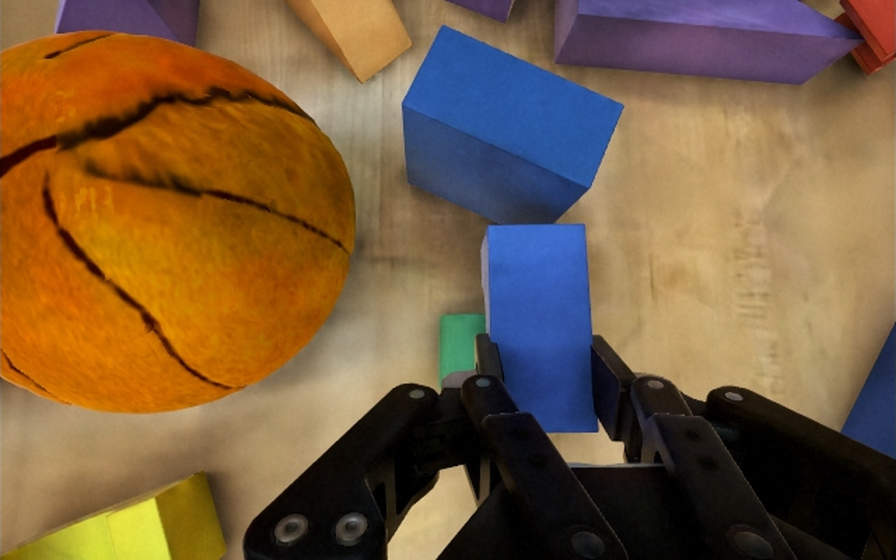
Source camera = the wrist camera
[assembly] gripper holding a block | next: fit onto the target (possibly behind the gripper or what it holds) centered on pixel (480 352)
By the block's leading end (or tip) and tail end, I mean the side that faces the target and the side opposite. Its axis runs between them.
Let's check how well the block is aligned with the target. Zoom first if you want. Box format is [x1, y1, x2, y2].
[420, 200, 650, 430]
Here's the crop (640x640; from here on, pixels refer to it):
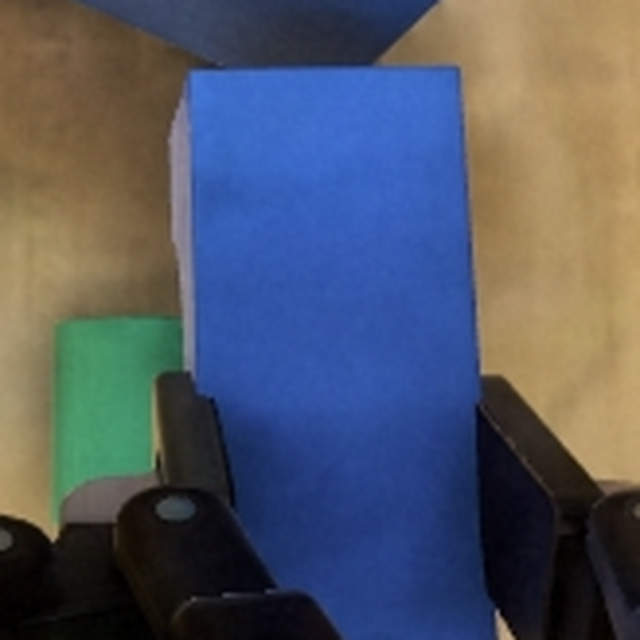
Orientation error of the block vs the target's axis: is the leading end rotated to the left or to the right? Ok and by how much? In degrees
4° right
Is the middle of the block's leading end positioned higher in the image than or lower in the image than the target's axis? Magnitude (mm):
10.3 mm higher
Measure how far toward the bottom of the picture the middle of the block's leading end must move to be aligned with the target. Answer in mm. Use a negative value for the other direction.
10.3
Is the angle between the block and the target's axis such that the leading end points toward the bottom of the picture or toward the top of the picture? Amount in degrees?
0°
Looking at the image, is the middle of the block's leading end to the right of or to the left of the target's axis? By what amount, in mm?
18.6 mm right
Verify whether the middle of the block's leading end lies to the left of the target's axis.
no
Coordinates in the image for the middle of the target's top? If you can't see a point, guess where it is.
[167, 424]
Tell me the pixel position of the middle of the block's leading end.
[288, 359]
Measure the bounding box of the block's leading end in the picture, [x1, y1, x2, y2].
[168, 129, 416, 603]
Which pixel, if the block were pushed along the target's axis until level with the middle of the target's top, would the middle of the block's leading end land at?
[278, 361]
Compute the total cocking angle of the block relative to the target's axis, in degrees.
4
